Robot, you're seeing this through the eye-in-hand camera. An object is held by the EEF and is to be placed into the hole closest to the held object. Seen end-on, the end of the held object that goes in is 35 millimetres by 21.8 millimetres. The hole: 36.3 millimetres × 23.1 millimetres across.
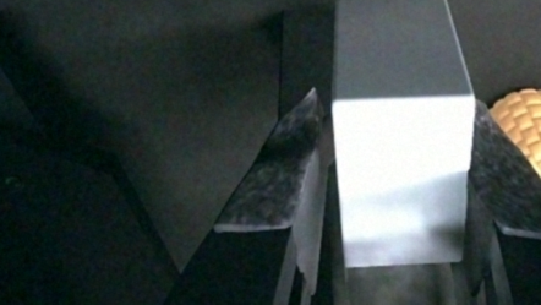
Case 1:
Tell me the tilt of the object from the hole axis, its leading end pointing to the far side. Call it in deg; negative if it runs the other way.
-8
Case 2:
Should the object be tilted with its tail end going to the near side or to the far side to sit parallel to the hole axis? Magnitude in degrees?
8 degrees to the near side
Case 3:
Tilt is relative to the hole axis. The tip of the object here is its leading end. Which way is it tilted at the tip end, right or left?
right
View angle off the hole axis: 33 degrees
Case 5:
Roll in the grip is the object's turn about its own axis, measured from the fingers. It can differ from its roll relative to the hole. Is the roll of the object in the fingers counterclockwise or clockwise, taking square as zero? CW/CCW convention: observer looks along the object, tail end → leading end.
Counterclockwise
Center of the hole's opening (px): (395, 247)
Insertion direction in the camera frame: [-0.05, 0.74, 0.67]
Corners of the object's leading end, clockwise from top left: (345, 144), (438, 140), (462, 265), (344, 271)
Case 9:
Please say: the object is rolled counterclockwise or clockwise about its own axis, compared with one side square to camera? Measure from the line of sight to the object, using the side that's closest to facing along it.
Counterclockwise
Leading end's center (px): (397, 197)
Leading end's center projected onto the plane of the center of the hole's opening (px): (391, 253)
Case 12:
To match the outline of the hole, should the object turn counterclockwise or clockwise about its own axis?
Counterclockwise
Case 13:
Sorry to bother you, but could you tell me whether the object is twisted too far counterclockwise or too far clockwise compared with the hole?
Clockwise
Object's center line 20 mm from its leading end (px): (396, 117)
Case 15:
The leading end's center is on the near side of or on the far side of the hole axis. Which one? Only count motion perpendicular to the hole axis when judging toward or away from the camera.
Near side
